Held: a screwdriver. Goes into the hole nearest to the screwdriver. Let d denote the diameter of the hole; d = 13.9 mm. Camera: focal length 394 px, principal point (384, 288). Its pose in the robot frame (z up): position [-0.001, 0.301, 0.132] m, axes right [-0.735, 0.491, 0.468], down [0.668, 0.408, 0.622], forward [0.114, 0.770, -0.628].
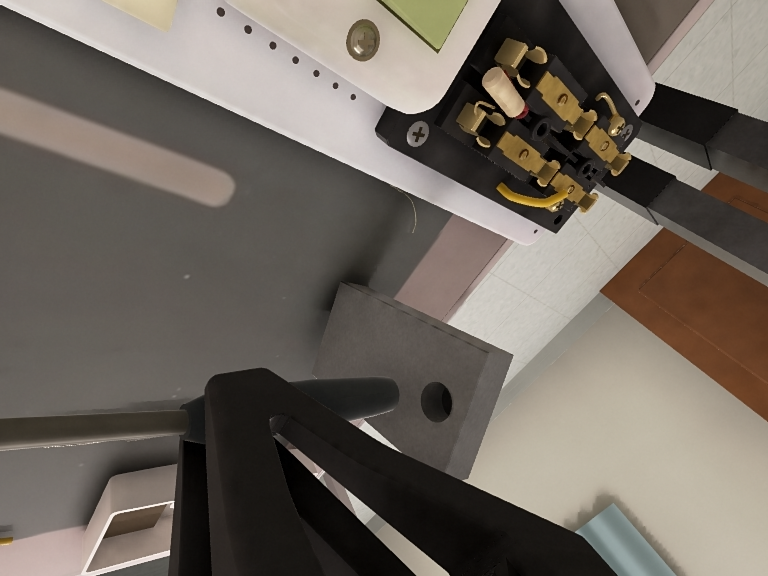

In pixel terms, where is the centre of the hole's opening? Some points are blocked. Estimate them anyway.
(435, 401)

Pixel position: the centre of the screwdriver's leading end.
(390, 393)

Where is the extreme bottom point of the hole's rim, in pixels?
(437, 422)

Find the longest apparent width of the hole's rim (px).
41

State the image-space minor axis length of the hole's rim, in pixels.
31

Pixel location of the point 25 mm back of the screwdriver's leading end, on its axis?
(331, 400)

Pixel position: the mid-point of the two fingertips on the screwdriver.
(223, 396)

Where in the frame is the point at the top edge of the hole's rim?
(434, 381)

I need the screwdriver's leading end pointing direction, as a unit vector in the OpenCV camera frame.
[0.66, 0.12, 0.74]

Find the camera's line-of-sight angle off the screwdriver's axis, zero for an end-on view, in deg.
41

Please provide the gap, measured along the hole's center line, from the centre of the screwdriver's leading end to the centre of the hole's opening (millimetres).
21

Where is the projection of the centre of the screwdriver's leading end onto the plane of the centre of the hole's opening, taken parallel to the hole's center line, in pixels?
(430, 392)

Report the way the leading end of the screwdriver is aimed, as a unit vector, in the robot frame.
[-0.32, 0.94, -0.08]

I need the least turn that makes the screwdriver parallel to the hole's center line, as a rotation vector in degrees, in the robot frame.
[4, 2, 1]

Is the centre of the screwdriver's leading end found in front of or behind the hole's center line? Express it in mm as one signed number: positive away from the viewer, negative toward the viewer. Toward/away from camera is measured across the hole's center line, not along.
+2

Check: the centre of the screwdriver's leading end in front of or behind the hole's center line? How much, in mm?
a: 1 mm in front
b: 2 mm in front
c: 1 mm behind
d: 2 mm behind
d

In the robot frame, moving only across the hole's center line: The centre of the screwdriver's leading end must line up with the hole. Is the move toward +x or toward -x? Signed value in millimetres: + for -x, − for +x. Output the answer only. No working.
0

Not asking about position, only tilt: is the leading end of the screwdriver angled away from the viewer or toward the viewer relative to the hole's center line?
Away

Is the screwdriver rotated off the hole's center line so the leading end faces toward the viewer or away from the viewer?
Away

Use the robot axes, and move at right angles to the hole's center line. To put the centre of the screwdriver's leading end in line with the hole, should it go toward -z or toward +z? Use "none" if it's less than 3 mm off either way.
+z

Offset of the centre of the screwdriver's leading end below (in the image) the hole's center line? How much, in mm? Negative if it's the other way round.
-3

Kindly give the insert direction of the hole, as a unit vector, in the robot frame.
[-0.33, 0.94, 0.00]

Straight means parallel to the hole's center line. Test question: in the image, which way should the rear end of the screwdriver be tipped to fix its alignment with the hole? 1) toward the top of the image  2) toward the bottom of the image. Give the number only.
1

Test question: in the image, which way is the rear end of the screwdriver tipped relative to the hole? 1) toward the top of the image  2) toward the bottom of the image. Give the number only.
2
